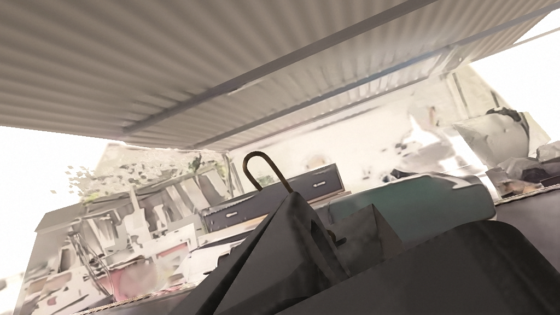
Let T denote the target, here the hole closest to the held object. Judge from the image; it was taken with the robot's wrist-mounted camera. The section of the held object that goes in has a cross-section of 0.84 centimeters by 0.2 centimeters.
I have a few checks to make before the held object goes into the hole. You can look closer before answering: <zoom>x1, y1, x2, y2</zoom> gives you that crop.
<zoom>290, 200, 390, 300</zoom>
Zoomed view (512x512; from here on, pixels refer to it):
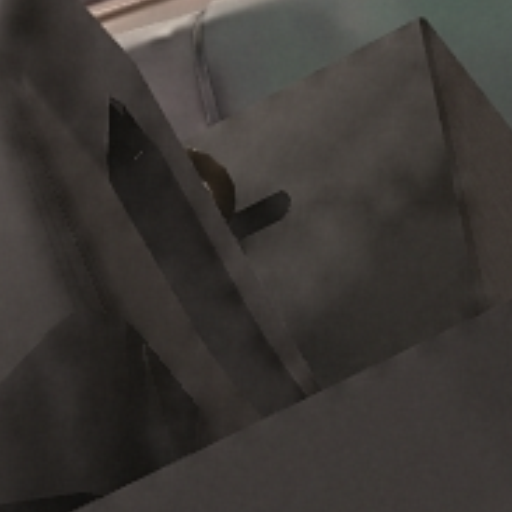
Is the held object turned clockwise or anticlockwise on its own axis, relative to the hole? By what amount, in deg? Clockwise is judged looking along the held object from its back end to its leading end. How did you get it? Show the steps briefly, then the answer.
Across its leading end, its midline runs from [183, 262] to [247, 217]
Matched to the hole, that would run from [183, 257] to [247, 222]
So it's rolled about 17° anticlockwise
Final answer: anticlockwise, 17°
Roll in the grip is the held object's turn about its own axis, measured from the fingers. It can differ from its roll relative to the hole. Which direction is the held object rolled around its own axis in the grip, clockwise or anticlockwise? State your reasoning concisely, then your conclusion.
Across its leading end, its midline runs from [183, 262] to [247, 217]
Square in the fingers, that would run from [182, 258] to [247, 221]
So it's rolled about 13° anticlockwise
Final answer: anticlockwise
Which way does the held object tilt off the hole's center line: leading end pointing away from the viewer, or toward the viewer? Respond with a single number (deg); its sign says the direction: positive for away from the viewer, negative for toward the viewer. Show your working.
If it were straight, the held object would be seen about 57° from end-on
It's seen about 67° from end-on
Its back end leans 67 - 57 = 10° away from the viewer, so its leading end points toward the viewer
Final answer: -10
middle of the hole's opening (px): [237, 225]
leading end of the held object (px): [215, 240]
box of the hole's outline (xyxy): [186, 190, 290, 261]
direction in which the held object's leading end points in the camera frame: [0.61, 0.79, 0.08]
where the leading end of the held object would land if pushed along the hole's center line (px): [218, 243]
